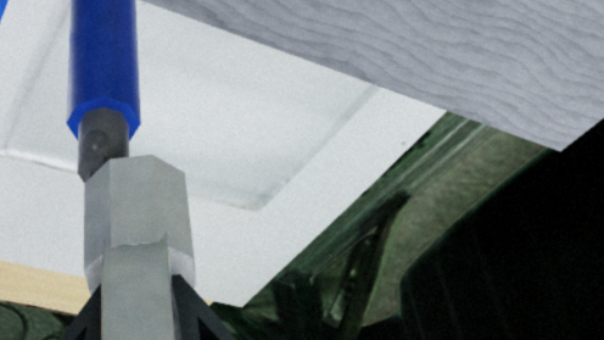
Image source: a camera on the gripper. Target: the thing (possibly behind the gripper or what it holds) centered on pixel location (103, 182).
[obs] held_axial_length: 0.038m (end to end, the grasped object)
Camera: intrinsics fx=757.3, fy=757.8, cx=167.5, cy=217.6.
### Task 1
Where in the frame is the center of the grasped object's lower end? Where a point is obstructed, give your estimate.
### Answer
[137, 190]

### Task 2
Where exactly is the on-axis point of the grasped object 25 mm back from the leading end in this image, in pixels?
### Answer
[143, 320]

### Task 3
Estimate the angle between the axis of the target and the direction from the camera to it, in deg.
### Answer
50.3°

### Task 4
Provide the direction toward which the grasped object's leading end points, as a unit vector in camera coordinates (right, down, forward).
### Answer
[-0.06, -0.75, 0.66]

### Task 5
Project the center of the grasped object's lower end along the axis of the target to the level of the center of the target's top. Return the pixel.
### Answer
[136, 180]

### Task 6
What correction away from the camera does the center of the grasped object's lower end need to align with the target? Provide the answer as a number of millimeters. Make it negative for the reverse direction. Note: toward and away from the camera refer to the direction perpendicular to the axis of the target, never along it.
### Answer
0.4

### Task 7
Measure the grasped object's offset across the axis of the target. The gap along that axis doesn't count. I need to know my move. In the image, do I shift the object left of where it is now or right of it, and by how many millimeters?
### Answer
Left of it, 5.4 mm

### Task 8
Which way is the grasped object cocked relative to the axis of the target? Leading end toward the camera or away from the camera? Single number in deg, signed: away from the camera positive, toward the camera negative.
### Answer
4.6

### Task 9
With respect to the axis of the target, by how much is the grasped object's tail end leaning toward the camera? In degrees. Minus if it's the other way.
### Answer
4.6

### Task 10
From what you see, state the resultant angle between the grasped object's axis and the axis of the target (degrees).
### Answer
4.6°
